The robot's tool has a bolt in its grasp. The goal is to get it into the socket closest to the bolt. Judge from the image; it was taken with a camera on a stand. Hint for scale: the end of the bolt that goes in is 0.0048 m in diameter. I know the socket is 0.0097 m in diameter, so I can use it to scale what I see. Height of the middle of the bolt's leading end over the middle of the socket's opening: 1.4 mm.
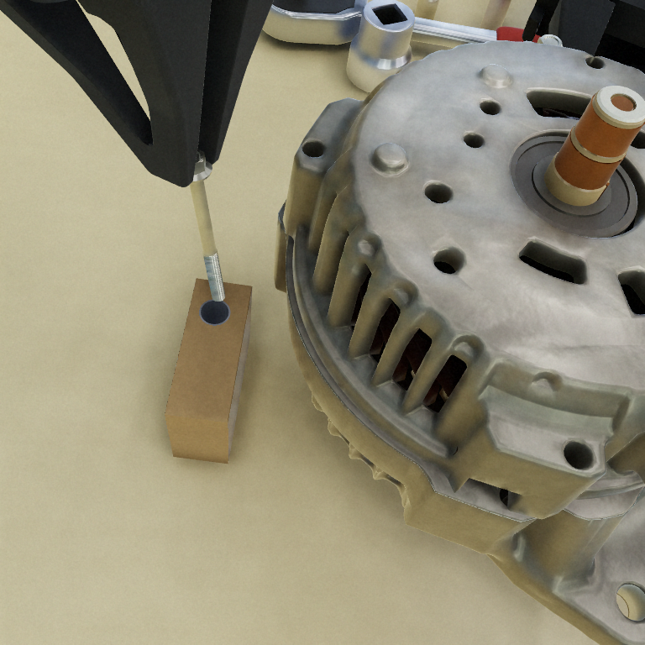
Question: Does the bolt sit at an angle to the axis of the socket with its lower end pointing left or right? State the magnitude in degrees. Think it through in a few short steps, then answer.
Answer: Lower end at [218, 297]
50 mm back along its center line: [198, 192]
If it were straight, that would be at [216, 204]
The difference has a component of 17.8 px left
At about 3.46 px/mm, that's 17.8 / 3.46 = 5.1 mm
Its back end leans asin(5.1 / 50) = 6° that way, so its lower end points right
Answer: 6° right
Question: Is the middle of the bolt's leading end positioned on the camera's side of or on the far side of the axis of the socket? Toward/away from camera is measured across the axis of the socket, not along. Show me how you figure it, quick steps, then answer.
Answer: Lower end at [218, 297], socket at [214, 312]
Gap along the axis ≈ 1.4 mm
Pushed straight in, it lands at [218, 299]
Its miss has a component of 12.5 px away from the camera
Scale that way ≈ 2.4 px/mm
Offset = 12.5 / 2.4 = 5.2 mm
Answer: Far side
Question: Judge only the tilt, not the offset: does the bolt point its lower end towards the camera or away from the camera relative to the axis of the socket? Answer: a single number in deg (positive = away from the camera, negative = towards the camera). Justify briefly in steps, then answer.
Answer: Lower end at [218, 297]
50 mm back along its center line: [198, 192]
If it were straight, that would be at [216, 204]
The difference has a component of 13.2 px away from the camera
At about 2.63 px/mm, that's 13.2 / 2.63 = 5.0 mm
Its back end leans asin(5.0 / 50) = 6° that way, so its lower end points towards the camera
Answer: -6
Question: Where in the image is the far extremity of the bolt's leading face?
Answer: [218, 292]
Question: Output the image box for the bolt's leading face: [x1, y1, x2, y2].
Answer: [212, 292, 225, 302]
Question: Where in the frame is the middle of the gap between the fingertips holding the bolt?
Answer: [184, 167]
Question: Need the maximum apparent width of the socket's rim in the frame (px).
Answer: 28
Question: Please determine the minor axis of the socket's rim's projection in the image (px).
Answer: 24
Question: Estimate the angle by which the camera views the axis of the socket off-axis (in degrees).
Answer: 32
